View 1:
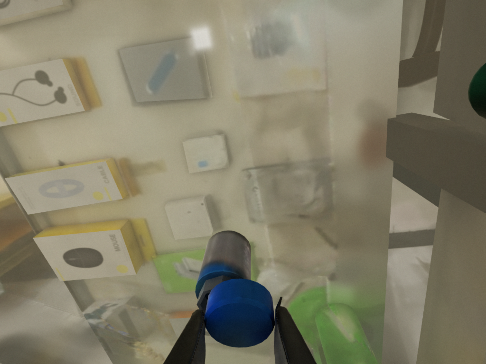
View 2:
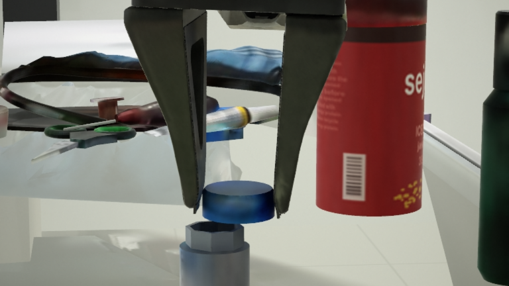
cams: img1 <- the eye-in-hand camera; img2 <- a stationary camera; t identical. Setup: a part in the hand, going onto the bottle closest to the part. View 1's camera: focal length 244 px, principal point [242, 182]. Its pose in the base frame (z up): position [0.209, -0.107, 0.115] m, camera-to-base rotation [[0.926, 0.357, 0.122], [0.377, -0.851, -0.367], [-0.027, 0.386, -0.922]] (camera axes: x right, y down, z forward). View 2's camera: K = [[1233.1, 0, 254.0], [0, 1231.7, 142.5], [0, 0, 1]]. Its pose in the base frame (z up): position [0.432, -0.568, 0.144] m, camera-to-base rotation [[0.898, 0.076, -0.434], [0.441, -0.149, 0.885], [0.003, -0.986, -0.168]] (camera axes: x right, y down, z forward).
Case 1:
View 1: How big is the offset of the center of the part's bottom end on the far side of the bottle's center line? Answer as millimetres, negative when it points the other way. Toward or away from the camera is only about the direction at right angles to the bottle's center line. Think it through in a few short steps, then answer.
View 1: leading end at [240, 303], bottle at [221, 305]
View 2: leading end at [238, 214], bottle at [214, 226]
Let g be the gap along the axis, d the offset away from view 1's camera, and s the offset to the right in view 1
s ≈ 7.5 mm
In view 1 it looks -1.8 mm out along the axis: 0.77 g + 0.64 d - 0.03 s = -1.8
In view 2 it looks 4.1 mm out along the axis: 0.97 g - 0.23 d - 0.04 s = 4.1
Solving: g = 3.1 mm, d = -6.2 mm
Final answer: -6.2
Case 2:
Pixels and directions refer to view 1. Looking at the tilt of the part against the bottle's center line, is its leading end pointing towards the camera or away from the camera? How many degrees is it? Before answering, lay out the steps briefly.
Leading end at [240, 303]
10 mm back along its center line: [239, 326]
If it were straight, that would be at [239, 326]
The difference has a component of 0.4 px away from the camera
At about 1.92 px/mm, that's 0.4 / 1.92 = 0.2 mm
Its tail end leans asin(0.2 / 10) = 1° that way, so its leading end points towards the camera
Final answer: 1 deg towards
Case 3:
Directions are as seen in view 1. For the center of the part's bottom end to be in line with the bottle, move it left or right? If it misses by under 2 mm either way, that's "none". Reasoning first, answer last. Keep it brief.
Leading end at [240, 303], bottle at [221, 305]
Gap along the axis ≈ 3.1 mm
Pushed straight on, it lands at [240, 296]
Its miss has a component of 18.2 px right
Scale that way ≈ 2.42 px/mm
Offset = 18.2 / 2.42 = 7.5 mm
Final answer: Left
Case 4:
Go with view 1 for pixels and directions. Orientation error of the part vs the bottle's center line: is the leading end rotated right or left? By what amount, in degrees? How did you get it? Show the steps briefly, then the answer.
Leading end at [240, 303]
10 mm back along its center line: [239, 326]
If it were straight, that would be at [239, 326]
The difference has a component of 0.2 px right
At about 2.78 px/mm, that's 0.2 / 2.78 = 0.1 mm
Its tail end leans asin(0.1 / 10) = 1° that way, so its leading end points left
Final answer: 1 deg left
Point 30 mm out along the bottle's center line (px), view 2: [214, 142]
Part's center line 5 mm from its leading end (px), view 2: [238, 201]
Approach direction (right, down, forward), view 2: [0.00, 0.99, 0.17]
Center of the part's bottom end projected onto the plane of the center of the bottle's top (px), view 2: [238, 223]
